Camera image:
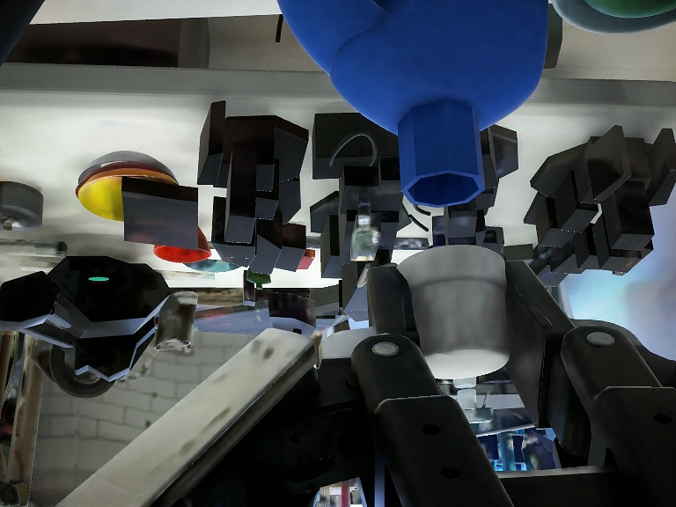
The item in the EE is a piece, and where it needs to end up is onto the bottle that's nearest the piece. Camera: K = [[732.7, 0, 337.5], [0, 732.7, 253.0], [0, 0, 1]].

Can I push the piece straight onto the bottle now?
Not yet. Swing the piece's tail end 2.1° left and 5.1° away from the camera, pivoting on its leading end. Then slide it straight on.
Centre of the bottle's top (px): (443, 189)
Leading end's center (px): (448, 269)
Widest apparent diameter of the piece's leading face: 111 px
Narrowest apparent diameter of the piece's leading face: 47 px
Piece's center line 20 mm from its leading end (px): (458, 352)
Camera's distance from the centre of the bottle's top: 17.9 cm
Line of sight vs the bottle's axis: 63.7°
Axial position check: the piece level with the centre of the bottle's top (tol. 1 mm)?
No
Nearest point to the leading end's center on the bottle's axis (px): (449, 269)
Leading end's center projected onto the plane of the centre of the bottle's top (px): (442, 189)
